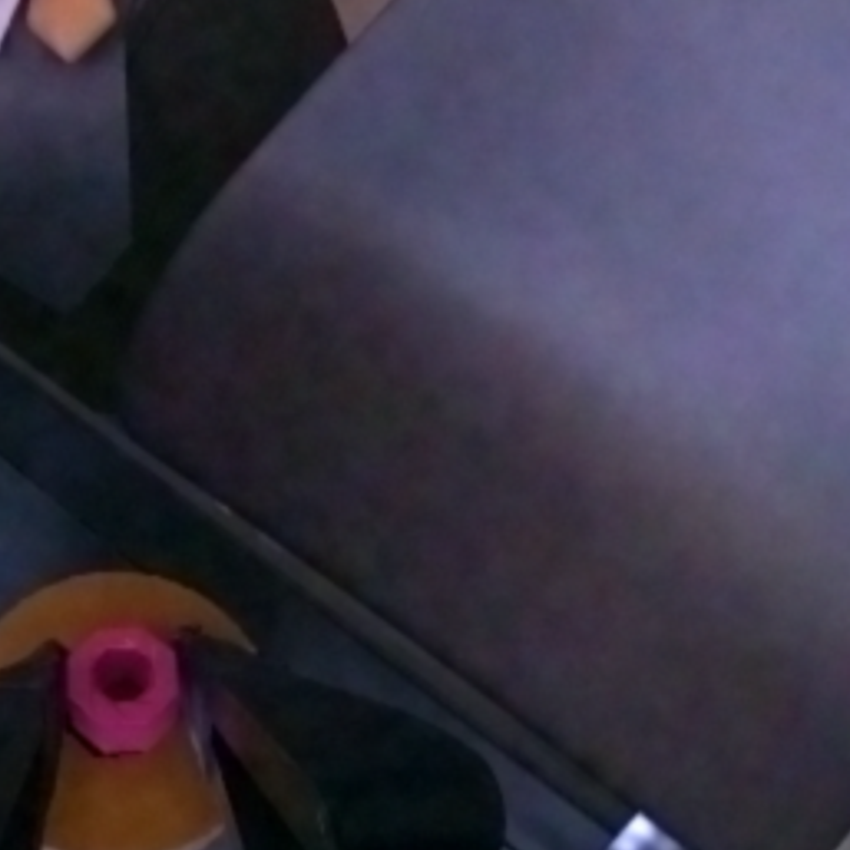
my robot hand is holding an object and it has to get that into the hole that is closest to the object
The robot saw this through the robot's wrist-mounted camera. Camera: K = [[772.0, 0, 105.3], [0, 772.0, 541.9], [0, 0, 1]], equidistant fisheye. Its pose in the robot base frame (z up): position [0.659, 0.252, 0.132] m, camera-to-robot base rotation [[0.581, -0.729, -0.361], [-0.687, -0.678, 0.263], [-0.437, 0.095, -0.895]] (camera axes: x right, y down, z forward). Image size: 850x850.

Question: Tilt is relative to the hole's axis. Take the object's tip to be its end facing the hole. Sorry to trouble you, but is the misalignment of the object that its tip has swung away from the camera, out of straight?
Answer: No
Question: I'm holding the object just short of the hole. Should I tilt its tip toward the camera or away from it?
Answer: Away from the camera.
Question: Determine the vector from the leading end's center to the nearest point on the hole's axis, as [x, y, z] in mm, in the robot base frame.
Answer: [-0.7, 2.0, 0.2]
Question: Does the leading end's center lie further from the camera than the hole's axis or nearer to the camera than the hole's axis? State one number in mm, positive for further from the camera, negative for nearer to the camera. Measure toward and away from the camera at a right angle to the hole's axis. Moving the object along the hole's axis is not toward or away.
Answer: -1.0
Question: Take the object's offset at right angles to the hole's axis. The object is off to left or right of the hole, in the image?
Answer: Right
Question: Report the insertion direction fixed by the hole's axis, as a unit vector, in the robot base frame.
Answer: [-0.68, -0.17, -0.71]
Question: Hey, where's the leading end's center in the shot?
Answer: (123, 705)
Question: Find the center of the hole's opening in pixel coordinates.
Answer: (114, 706)
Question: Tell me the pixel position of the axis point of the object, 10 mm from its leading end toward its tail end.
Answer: (122, 682)
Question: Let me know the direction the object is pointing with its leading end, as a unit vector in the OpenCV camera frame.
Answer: [0.03, 0.62, 0.79]
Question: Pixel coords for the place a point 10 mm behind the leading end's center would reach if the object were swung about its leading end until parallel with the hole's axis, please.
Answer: (123, 686)
